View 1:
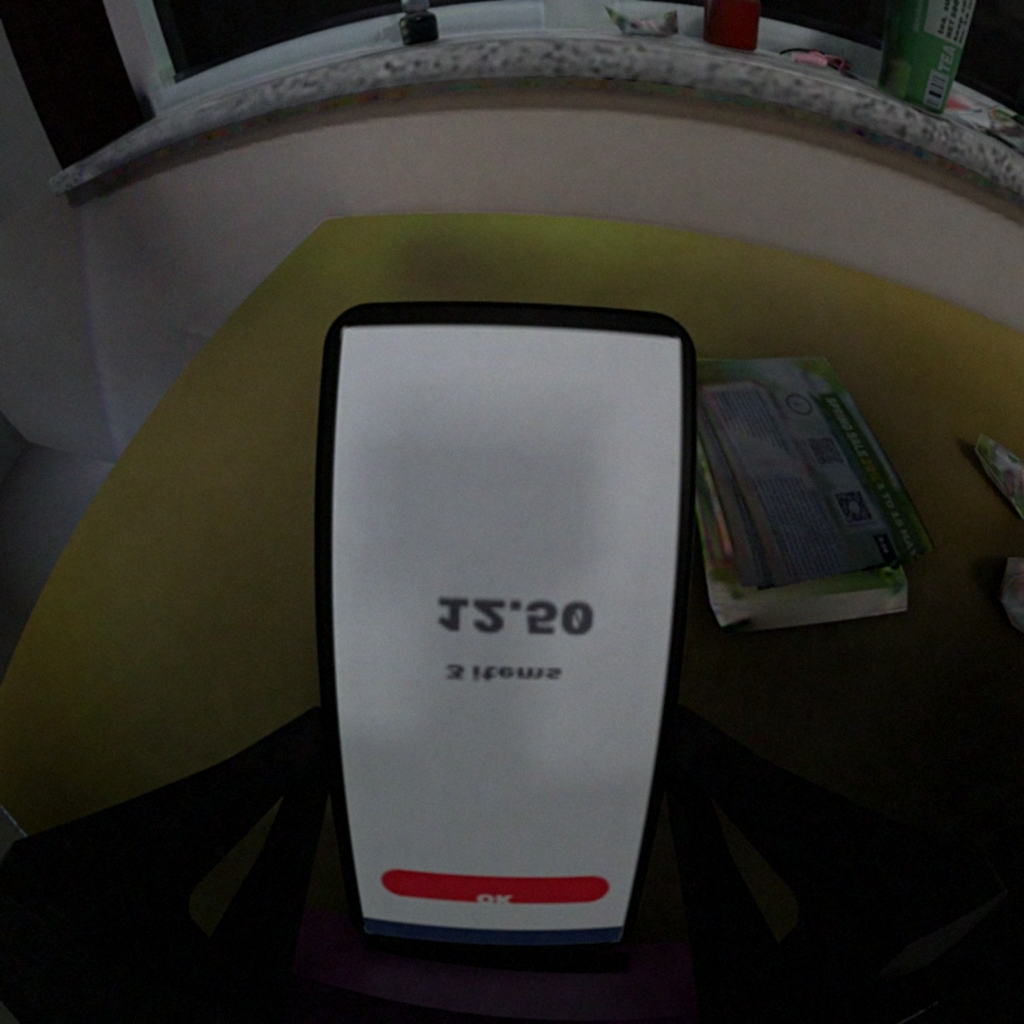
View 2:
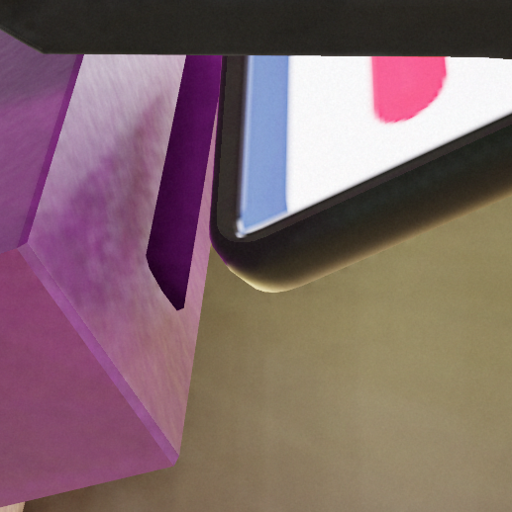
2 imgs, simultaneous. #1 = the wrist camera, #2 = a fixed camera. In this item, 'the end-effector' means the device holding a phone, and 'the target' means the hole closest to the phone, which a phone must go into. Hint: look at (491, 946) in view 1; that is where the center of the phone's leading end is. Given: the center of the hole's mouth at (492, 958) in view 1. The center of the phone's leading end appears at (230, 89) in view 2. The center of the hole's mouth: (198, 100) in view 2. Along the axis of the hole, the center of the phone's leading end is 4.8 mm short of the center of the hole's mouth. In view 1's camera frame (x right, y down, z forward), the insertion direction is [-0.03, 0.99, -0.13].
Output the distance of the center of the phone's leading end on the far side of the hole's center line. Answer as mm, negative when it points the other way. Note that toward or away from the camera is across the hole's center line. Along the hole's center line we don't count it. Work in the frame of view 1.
0.2
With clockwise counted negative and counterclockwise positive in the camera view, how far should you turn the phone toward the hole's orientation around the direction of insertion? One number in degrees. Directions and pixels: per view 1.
-6°
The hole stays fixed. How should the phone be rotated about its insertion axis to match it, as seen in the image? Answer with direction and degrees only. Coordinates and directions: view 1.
clockwise 6 degrees
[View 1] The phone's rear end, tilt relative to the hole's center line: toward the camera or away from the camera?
toward
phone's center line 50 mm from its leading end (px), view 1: (495, 813)
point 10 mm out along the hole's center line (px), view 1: (493, 933)
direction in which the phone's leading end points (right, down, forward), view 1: [-0.03, 1.00, 0.04]
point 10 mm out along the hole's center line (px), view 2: (265, 76)
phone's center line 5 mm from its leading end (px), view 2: (261, 72)
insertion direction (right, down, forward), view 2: [-0.88, 0.26, 0.39]
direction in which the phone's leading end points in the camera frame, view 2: [-0.79, 0.36, 0.49]
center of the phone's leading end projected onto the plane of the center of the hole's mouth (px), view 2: (198, 100)
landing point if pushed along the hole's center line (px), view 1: (491, 957)
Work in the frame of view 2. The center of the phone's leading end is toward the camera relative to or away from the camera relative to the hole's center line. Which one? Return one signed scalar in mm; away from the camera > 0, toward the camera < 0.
0.3
